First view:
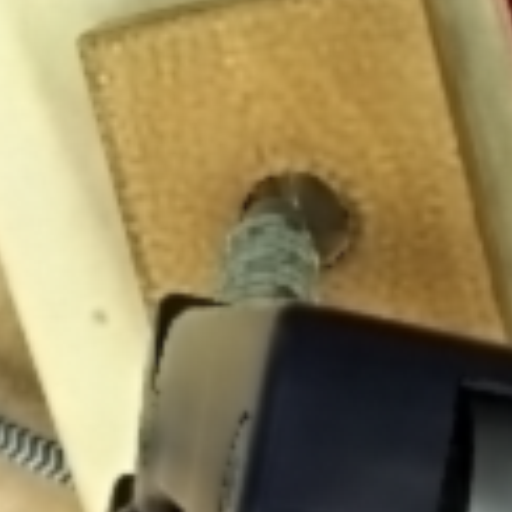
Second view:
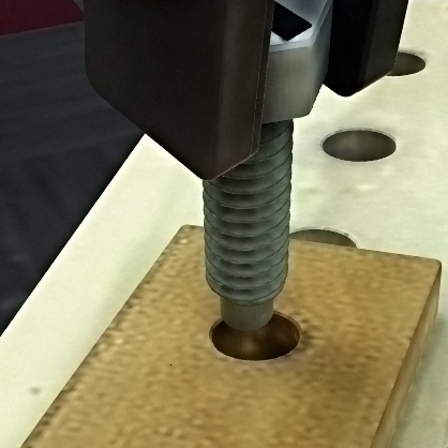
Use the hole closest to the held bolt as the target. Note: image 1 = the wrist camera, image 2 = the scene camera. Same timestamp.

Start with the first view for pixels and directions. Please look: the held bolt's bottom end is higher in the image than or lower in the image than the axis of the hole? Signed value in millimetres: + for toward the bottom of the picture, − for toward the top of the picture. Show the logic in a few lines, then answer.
Leading end at (274, 223), hole at (295, 225)
Gap along the axis ≈ 2.4 mm
Pushed straight in, it lands at (279, 217)
Its miss has a component of 6.3 px toward the top of the picture
Scale that way ≈ 8.31 px/mm
Offset = 6.3 / 8.31 = 0.8 mm
Answer: -0.8
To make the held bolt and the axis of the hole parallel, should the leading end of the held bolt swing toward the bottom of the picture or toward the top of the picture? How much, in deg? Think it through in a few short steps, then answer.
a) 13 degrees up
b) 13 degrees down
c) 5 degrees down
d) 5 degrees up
Leading end at (274, 223)
10 mm back along its center line: (268, 268)
If it were straight, that would be at (253, 248)
The difference has a component of 19.6 px toward the bottom of the picture
At about 8.7 px/mm, that's 19.6 / 8.7 = 2.3 mm
Its back end leans asin(2.3 / 10) = 13° that way, so its leading end points toward the top of the picture
Answer: b
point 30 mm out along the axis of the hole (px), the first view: (231, 308)
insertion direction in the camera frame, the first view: [0.29, -0.17, 0.94]
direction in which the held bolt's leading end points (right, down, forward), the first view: [0.13, -0.39, 0.91]
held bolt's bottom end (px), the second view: (246, 312)
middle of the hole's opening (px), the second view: (255, 333)
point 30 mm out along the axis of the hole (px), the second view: (252, 134)
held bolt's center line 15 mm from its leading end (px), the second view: (246, 236)
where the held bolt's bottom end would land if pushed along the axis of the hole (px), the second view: (246, 327)
